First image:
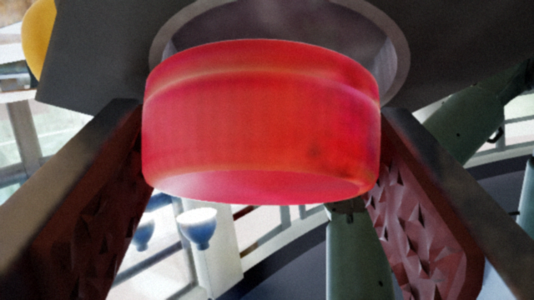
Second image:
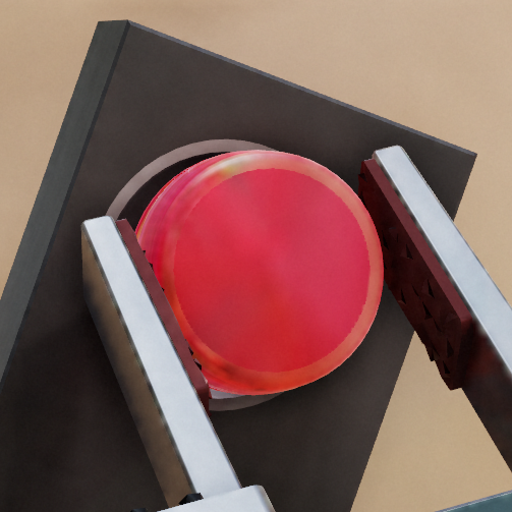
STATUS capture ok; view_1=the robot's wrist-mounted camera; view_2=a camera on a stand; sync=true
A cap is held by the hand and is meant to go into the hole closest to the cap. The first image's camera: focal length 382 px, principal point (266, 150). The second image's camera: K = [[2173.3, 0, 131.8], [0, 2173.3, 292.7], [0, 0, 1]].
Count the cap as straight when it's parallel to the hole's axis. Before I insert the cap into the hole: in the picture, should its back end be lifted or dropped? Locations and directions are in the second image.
Dropped
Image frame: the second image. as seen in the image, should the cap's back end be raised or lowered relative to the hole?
it should be lowered.
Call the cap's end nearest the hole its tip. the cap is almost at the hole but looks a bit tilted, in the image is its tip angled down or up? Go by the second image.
its tip is angled down.
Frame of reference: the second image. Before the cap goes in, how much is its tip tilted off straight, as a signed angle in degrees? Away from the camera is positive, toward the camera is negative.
+4°
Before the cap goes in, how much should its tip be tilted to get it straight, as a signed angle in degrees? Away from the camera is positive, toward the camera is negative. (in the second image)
-4°
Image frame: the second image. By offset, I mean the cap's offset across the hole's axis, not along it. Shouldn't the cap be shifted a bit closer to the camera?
Yes
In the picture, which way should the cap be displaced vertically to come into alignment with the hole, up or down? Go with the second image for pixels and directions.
Down
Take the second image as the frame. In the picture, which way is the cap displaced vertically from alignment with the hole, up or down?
Up
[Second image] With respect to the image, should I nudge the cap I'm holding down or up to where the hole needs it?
down
